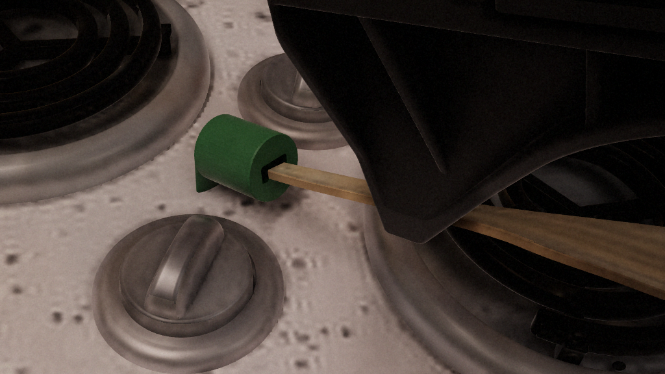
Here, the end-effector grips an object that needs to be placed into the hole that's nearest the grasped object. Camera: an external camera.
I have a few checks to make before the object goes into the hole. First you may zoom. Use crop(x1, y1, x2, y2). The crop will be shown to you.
crop(240, 100, 360, 220)
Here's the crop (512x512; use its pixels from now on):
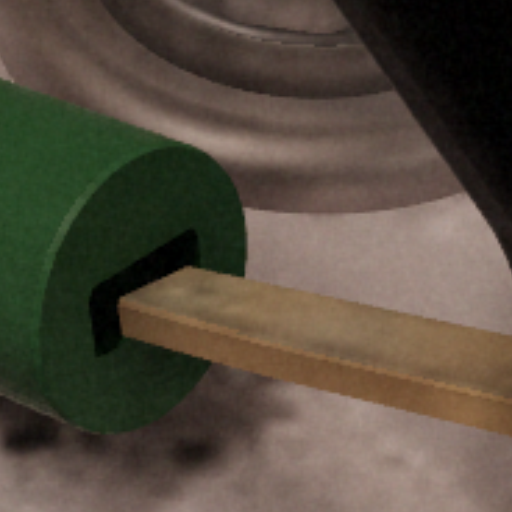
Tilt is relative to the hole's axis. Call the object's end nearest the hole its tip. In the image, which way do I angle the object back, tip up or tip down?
Tip up
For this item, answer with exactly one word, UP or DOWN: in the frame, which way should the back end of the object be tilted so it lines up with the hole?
DOWN
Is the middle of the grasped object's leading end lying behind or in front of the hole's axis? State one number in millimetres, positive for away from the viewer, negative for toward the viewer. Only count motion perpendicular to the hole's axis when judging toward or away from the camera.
-0.3
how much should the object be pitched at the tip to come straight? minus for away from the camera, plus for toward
+6.2°
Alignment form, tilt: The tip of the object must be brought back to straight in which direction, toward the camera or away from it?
The tip must be brought back 6.2° toward the camera.
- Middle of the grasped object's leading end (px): [157, 299]
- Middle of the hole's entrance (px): [146, 291]
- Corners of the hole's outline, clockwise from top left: [87, 291], [196, 224], [203, 292], [96, 360]
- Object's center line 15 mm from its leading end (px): [312, 336]
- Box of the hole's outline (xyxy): [87, 224, 203, 360]
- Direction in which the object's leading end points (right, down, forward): [-0.75, -0.18, 0.64]
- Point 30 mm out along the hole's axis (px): [481, 422]
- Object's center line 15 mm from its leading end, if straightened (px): [319, 362]
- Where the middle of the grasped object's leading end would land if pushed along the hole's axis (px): [143, 293]
